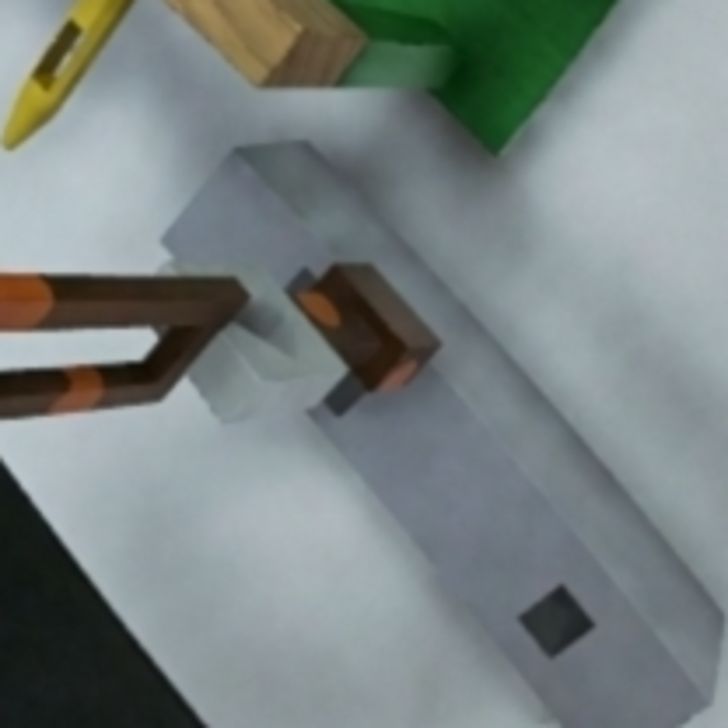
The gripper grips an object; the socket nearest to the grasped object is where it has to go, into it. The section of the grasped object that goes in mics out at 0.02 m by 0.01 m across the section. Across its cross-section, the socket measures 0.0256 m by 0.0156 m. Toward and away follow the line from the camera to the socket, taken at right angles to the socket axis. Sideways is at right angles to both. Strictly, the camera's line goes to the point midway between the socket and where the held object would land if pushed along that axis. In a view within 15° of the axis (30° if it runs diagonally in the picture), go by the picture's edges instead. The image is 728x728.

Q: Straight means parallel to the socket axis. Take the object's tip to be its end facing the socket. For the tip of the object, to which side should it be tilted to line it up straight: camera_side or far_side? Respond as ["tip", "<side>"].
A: ["tip", "far_side"]

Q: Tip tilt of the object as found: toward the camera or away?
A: As found, the tip is tilted 2° toward the camera.

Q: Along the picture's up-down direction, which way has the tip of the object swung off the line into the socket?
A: Downward

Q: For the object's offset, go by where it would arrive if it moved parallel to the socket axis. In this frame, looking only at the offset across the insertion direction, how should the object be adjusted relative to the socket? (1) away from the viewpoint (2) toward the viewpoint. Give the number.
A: 1

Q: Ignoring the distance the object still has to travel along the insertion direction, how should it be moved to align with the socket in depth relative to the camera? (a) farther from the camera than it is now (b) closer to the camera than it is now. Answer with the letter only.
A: a

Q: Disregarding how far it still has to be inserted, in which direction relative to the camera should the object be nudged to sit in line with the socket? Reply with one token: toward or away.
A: away
